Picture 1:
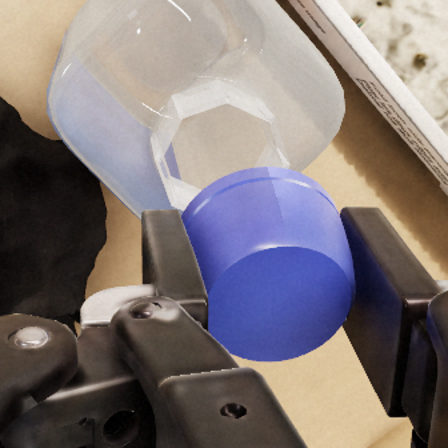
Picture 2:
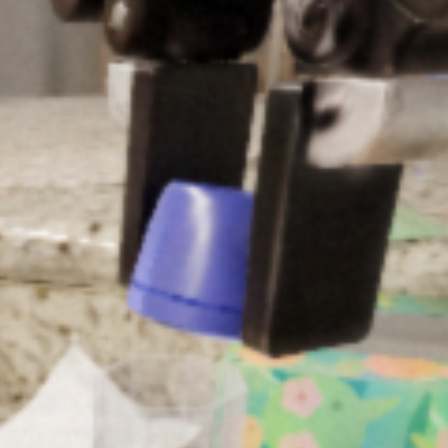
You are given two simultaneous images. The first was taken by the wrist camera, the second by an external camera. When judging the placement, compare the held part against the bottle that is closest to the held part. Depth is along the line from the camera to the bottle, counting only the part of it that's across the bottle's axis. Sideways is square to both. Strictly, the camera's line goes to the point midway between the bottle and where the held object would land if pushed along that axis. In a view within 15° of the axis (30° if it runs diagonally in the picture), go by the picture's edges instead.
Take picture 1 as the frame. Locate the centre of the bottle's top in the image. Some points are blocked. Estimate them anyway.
(222, 161)

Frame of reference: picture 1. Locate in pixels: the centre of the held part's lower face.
(255, 235)

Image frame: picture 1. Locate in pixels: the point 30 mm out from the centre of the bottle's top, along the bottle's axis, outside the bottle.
(245, 210)

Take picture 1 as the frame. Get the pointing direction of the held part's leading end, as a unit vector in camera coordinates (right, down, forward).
[-0.04, -0.51, 0.86]

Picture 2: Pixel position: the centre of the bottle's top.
(168, 380)

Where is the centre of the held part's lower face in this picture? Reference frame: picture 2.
(215, 324)

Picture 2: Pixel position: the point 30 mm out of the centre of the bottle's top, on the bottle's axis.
(177, 193)

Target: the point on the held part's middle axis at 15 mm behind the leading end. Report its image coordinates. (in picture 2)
(237, 234)

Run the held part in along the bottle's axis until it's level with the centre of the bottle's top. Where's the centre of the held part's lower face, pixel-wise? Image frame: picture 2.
(212, 353)

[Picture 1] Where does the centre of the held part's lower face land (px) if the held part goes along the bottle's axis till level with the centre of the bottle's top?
(251, 226)

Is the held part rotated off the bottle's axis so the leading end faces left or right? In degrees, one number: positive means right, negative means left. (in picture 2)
-10

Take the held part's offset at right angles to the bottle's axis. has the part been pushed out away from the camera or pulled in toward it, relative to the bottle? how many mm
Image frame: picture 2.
pushed out away from the camera, 12.7 mm

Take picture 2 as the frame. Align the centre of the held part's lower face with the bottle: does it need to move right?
No

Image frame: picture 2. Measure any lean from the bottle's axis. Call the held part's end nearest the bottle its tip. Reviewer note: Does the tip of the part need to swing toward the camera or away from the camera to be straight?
The tip needs to swing 10° away from the camera.

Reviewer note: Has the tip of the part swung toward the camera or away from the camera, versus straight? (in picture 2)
The tip has swung 10° toward the camera.
